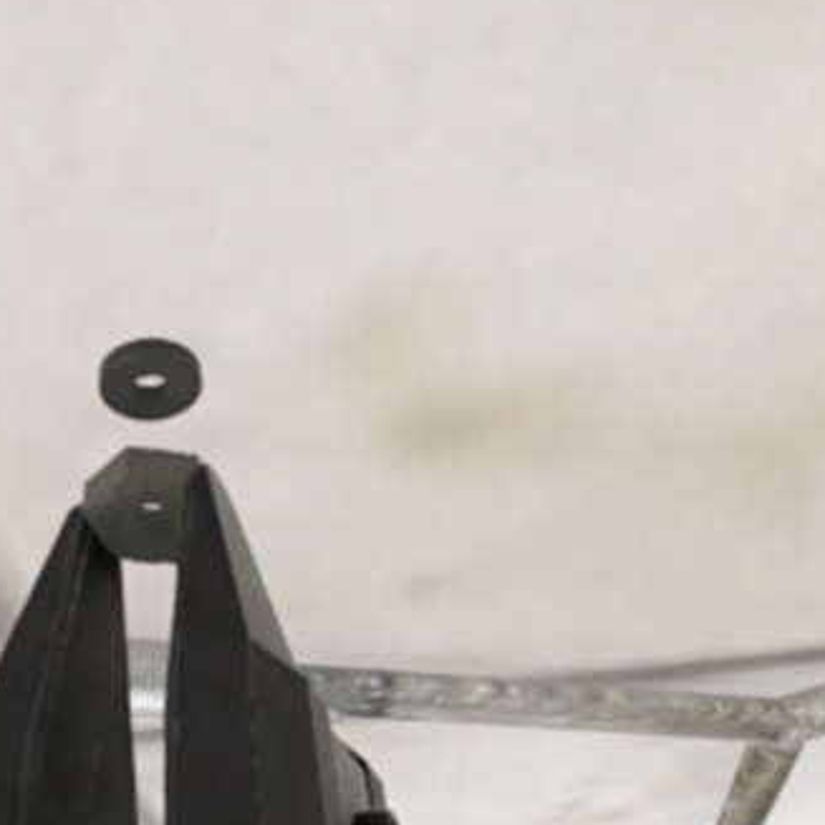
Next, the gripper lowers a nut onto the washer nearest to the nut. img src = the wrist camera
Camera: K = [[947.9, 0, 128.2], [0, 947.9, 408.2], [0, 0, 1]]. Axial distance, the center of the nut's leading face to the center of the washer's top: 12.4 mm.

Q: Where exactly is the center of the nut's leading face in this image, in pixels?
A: (152, 486)
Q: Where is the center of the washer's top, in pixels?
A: (150, 390)
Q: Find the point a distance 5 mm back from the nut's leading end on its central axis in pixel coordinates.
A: (152, 518)
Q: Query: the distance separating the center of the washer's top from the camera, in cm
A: 11.7 cm
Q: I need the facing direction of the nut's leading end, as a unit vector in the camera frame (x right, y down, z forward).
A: [0.04, -0.68, 0.73]
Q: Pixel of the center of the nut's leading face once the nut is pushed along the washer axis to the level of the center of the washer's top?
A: (149, 406)
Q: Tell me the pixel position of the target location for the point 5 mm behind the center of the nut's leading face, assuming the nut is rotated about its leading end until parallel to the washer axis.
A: (154, 521)
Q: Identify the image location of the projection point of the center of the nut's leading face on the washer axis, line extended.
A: (154, 470)
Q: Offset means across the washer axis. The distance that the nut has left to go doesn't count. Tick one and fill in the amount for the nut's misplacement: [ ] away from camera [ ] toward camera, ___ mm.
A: Away from camera, 3.0 mm
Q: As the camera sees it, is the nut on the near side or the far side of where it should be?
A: the far side
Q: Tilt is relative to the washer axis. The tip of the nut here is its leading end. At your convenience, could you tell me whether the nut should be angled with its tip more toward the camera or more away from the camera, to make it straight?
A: Toward
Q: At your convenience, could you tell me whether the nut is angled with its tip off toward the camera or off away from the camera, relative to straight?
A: Away
